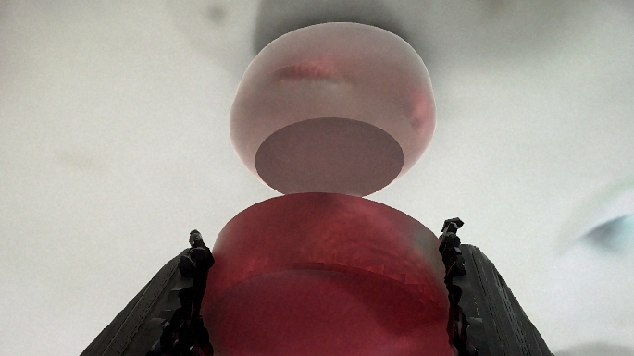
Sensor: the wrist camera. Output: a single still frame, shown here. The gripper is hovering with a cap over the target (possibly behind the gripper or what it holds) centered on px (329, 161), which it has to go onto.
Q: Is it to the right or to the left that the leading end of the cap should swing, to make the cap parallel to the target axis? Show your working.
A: Leading end at [331, 269]
10 mm back along its center line: [325, 323]
If it were straight, that would be at [328, 323]
The difference has a component of 2.8 px to the left
At about 7.49 px/mm, that's 2.8 / 7.49 = 0.4 mm
Its back end leans asin(0.4 / 10) = 2° that way, so its leading end points to the right
So: Left

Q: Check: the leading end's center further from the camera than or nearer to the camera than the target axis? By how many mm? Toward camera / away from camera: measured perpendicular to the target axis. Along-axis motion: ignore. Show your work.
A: Leading end at [331, 269], target at [329, 161]
Gap along the axis ≈ 36.7 mm
Pushed straight on, it lands at [337, 122]
Its miss has a component of 39.6 px nearer to the camera
Scale that way ≈ 4.37 px/mm
Offset = 39.6 / 4.37 = 9.1 mm
So: 9.1 mm nearer

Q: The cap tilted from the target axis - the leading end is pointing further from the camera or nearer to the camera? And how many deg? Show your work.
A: Leading end at [331, 269]
10 mm back along its center line: [325, 323]
If it were straight, that would be at [328, 323]
The difference has a component of 0.6 px further from the camera
At about 4.96 px/mm, that's 0.6 / 4.96 = 0.1 mm
Its back end leans asin(0.1 / 10) = 1° that way, so its leading end points nearer to the camera
So: 1° nearer

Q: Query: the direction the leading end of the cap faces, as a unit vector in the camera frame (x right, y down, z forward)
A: [0.09, -0.62, 0.78]

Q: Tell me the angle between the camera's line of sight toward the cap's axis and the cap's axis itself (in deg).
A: 46

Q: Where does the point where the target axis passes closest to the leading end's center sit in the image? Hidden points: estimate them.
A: [321, 311]
